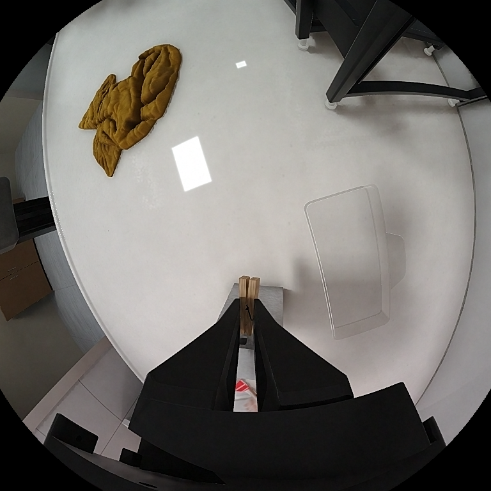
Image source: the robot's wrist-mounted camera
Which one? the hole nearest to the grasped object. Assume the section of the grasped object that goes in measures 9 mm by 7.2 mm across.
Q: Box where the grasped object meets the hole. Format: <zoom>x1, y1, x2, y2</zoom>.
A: <zoom>200, 270, 300, 370</zoom>
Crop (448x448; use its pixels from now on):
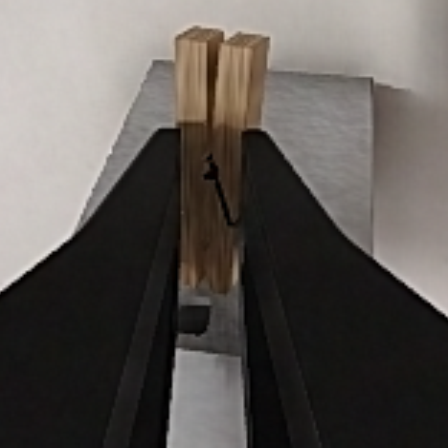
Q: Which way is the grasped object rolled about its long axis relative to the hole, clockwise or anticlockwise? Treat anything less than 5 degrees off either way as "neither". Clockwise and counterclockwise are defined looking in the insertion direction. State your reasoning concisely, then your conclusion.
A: Across its leading end, its midline runs from [186, 274] to [238, 286]
Matched to the hole, that would run from [184, 277] to [240, 283]
So it's rolled about 14° clockwise
So: Clockwise
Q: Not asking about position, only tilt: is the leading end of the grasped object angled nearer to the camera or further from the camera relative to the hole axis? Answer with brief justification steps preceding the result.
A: If it were straight, the grasped object would be seen about 47° from end-on
It's seen about 58° from end-on
Its back end leans 58 - 47 = 11° further from the camera, so its leading end points nearer to the camera
So: Nearer
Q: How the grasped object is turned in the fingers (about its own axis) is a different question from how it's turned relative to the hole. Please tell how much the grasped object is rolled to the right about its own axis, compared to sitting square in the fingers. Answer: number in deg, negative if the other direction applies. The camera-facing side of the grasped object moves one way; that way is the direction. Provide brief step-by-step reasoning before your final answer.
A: Across its leading end, its midline runs from [186, 274] to [238, 286]
Square in the fingers, that would run from [183, 279] to [240, 281]
So it's rolled about 22° to the left
So: -22
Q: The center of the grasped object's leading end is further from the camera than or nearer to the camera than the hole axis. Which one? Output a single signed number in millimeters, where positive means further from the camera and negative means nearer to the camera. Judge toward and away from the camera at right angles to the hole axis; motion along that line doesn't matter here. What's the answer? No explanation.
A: 0.2
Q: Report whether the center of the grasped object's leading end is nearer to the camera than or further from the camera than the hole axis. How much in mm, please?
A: 0.2 mm further
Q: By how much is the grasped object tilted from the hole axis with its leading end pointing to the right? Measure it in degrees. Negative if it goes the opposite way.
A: -1
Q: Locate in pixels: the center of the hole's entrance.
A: [176, 313]
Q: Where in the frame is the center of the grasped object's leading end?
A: [212, 280]
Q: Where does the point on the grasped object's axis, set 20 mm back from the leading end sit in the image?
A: [217, 154]
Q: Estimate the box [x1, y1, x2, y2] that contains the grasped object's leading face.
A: [176, 264, 246, 297]
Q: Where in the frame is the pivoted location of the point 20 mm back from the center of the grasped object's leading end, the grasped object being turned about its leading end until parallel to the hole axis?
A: [214, 169]
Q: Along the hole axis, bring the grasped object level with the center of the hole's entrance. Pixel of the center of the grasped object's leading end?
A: [211, 312]
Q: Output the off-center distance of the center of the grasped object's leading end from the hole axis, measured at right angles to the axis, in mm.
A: 5.1
